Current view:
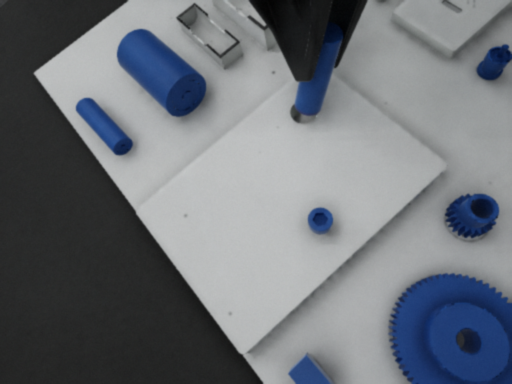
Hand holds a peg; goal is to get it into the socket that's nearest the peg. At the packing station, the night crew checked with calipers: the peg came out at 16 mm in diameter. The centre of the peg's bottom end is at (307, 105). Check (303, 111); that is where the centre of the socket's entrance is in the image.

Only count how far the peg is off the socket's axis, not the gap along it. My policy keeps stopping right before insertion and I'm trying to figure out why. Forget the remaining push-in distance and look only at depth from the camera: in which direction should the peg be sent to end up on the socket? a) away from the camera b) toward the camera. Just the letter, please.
a
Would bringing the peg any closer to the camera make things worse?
Yes
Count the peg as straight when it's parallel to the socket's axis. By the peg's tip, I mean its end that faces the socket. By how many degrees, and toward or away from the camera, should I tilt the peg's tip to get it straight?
9 degrees, away from the camera.
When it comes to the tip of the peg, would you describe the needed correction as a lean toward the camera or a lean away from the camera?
Away
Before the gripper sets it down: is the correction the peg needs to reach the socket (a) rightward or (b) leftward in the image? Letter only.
b
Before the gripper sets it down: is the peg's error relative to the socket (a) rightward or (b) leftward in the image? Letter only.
a
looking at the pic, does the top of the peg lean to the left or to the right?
right
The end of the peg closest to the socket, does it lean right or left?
It leans left.
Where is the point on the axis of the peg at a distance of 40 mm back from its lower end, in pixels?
(322, 49)
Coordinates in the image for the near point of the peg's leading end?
(309, 116)
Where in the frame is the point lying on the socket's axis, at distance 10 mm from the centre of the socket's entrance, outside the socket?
(303, 102)
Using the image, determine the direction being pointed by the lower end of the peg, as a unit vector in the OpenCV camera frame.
[-0.04, 0.47, 0.88]
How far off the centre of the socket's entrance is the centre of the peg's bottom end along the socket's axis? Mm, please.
11.9 mm
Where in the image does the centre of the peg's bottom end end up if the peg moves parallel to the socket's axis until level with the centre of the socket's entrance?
(308, 116)
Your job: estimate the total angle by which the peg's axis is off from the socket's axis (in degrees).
15°
